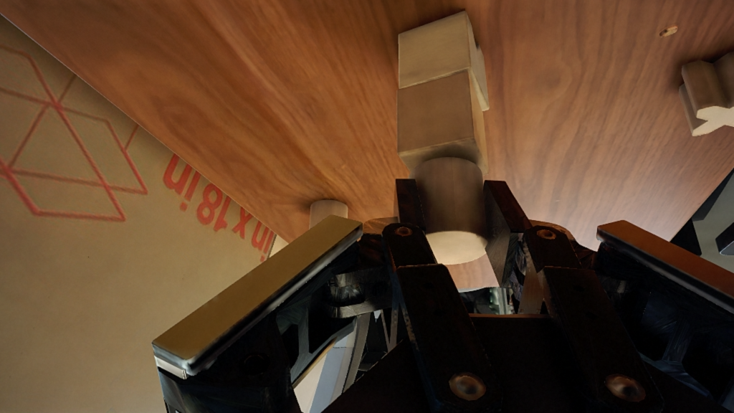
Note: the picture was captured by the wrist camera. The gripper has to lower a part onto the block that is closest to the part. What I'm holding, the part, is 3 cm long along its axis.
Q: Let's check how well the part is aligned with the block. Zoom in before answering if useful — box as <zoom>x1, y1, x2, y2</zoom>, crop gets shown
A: <zoom>340, 90, 530, 280</zoom>
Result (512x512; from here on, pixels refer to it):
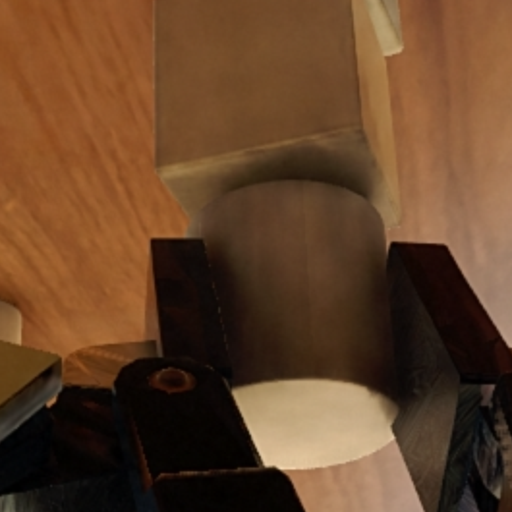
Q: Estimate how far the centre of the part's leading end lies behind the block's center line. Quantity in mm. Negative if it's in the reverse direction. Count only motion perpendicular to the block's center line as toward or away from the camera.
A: 3.8
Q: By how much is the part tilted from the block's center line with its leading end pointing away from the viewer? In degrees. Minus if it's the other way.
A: 6
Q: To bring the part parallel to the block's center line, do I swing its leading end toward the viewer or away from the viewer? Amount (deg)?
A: 6° toward
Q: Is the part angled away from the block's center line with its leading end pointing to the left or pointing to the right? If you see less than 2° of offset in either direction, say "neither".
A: neither
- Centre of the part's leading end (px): (283, 236)
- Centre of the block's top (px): (283, 201)
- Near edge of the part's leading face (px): (279, 178)
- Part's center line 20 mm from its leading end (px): (291, 359)
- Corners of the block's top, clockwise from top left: (151, 171), (363, 127), (405, 228), (217, 261)
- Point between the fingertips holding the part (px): (289, 306)
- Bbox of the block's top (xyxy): [151, 127, 405, 261]
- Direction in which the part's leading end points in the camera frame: [0.03, -0.87, 0.50]
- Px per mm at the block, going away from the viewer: 3.4
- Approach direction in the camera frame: [0.01, -0.91, 0.41]
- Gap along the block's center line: 3.7 mm
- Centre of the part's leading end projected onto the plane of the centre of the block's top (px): (282, 214)
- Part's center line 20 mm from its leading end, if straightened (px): (291, 366)
